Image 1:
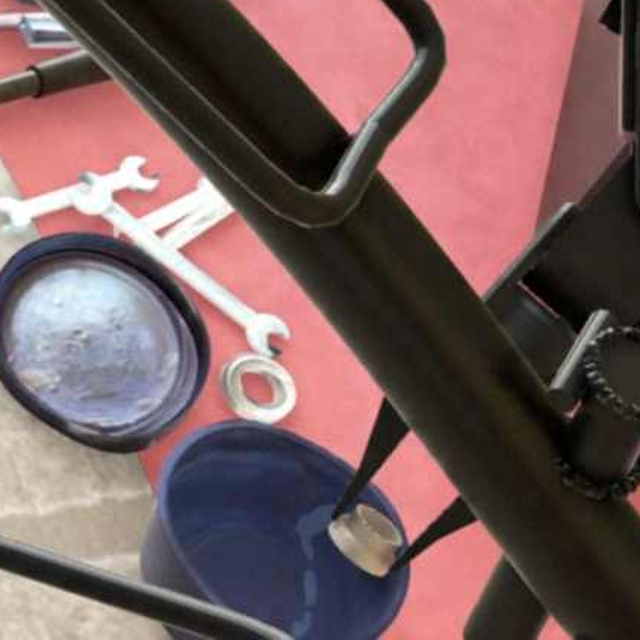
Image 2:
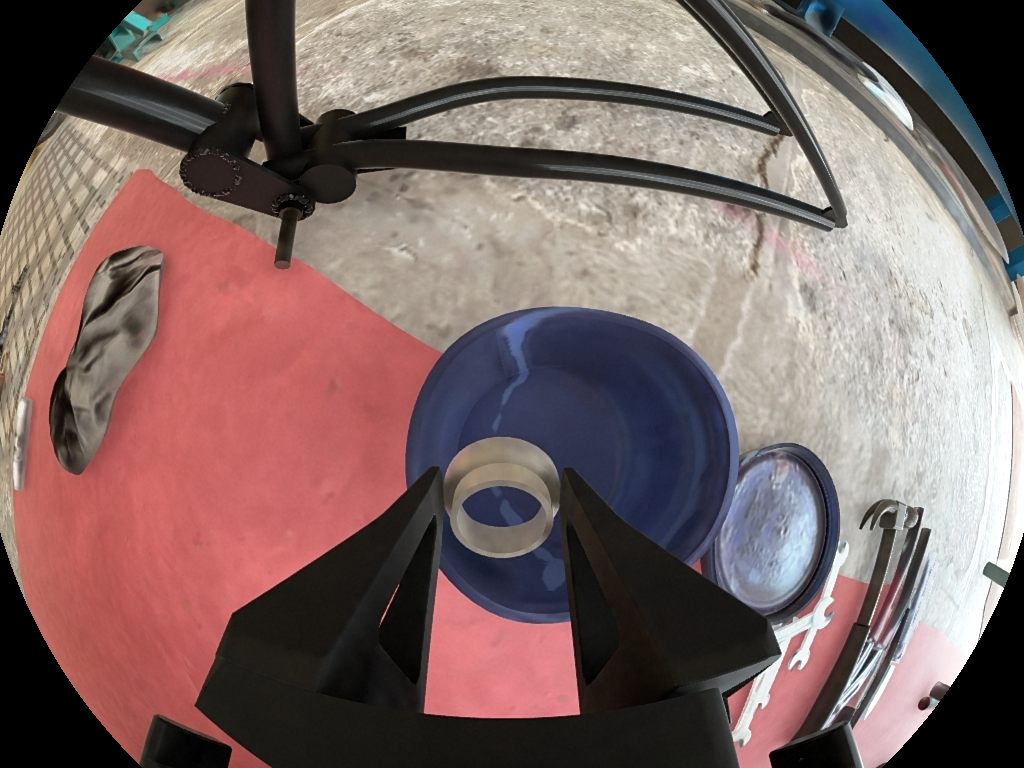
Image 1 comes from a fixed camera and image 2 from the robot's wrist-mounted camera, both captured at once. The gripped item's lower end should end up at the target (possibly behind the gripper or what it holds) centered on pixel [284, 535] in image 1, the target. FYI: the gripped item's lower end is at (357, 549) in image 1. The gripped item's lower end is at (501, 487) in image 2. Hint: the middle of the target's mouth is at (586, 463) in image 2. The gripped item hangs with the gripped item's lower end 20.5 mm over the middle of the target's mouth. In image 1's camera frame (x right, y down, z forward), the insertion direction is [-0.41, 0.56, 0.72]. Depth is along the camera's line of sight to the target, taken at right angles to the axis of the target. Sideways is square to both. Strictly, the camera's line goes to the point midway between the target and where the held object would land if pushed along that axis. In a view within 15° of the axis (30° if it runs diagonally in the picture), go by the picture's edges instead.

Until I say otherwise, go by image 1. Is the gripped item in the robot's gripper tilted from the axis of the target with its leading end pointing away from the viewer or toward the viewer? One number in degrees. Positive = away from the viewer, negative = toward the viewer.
-29.6

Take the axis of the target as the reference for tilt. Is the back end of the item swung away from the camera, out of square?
Yes

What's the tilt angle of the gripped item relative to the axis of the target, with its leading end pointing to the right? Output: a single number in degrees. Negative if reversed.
-1.6
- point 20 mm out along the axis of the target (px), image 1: (300, 515)
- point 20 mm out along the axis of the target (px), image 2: (600, 464)
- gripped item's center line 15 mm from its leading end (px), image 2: (501, 515)
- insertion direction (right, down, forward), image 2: [-0.04, 0.19, 0.98]
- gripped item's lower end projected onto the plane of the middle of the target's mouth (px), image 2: (501, 483)
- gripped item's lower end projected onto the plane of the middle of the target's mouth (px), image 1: (340, 569)
